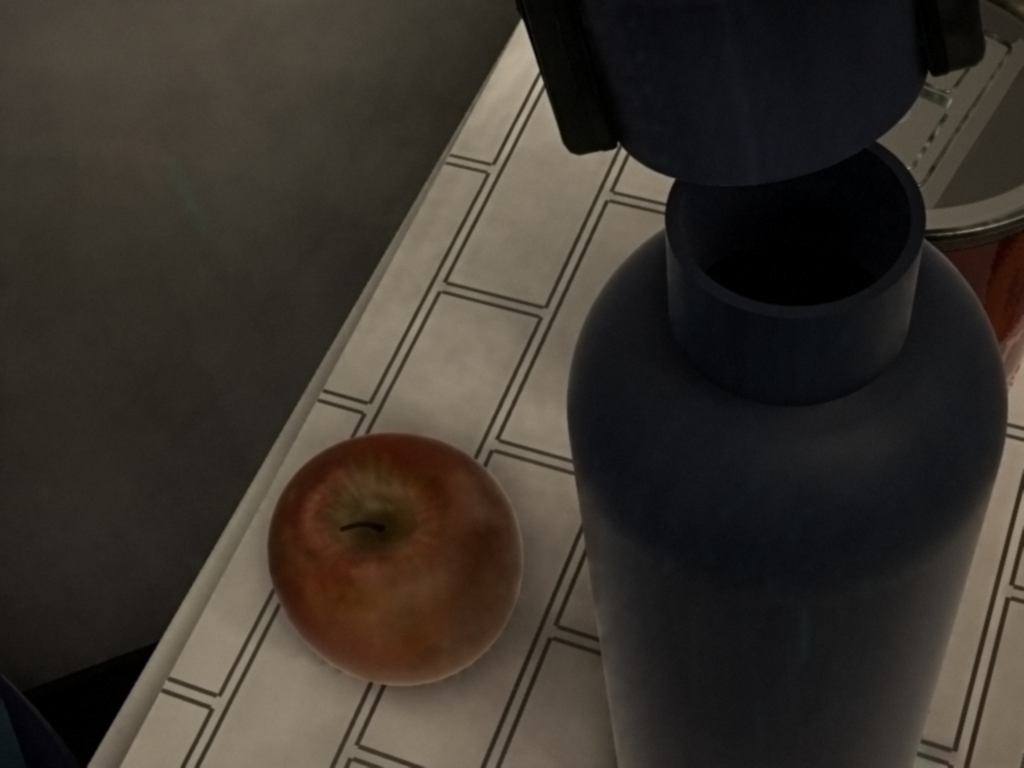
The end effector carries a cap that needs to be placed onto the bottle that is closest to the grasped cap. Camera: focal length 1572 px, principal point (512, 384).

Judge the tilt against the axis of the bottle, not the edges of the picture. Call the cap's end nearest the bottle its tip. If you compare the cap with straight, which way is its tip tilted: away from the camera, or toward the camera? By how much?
Toward the camera, 9 degrees
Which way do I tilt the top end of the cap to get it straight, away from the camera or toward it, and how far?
Toward the camera, 9 degrees
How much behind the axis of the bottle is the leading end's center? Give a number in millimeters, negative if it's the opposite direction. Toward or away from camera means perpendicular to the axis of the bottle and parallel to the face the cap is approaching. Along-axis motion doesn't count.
+4
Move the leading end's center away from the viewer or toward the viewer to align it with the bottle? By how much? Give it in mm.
toward, 4 mm
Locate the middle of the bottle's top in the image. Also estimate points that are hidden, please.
(794, 214)
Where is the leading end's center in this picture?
(765, 84)
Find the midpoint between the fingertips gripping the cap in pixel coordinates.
(768, 99)
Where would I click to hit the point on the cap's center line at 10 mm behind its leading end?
(753, 21)
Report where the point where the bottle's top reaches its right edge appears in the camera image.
(927, 218)
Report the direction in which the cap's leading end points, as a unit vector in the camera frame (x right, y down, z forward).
[0.27, 0.68, 0.68]
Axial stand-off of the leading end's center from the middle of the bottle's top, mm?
21 mm
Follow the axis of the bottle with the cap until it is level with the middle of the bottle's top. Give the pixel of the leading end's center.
(762, 190)
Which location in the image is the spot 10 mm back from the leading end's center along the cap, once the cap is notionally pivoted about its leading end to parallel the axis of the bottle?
(767, 28)
